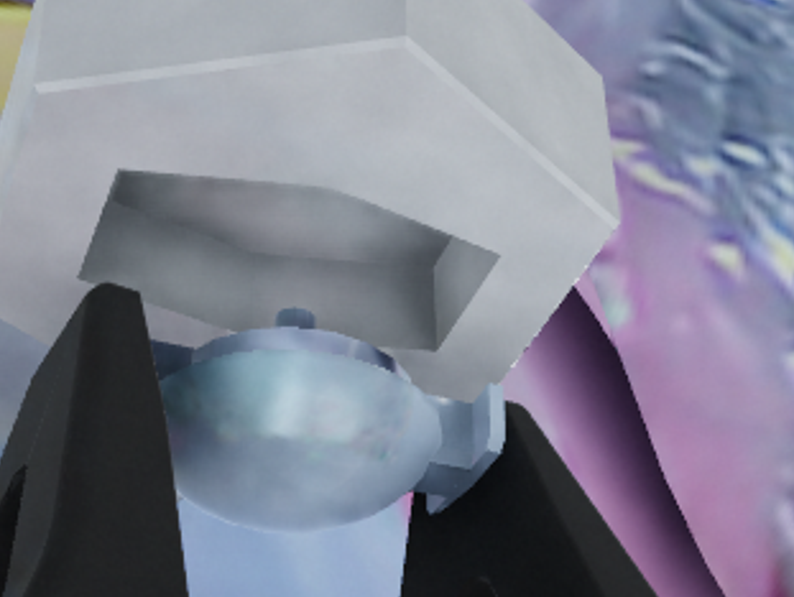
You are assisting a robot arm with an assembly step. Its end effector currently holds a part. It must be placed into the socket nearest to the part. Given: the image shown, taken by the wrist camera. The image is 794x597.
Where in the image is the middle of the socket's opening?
(289, 266)

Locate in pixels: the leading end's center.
(295, 319)

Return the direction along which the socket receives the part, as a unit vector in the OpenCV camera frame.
[-0.04, -0.81, 0.58]

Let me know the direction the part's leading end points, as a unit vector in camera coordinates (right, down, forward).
[-0.01, -0.84, 0.54]

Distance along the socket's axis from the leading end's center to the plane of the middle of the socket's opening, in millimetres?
7 mm

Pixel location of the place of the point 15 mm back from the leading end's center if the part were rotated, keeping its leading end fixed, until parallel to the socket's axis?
(292, 470)

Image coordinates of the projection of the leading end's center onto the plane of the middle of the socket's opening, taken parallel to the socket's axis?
(296, 255)

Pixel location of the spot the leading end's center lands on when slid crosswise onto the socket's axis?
(287, 330)

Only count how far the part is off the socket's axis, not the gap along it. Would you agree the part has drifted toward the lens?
Yes

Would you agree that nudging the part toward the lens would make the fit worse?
Yes

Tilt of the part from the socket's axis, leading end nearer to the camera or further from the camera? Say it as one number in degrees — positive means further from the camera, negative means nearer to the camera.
-3

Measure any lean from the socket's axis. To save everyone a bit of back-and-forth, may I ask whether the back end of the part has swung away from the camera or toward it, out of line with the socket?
Away
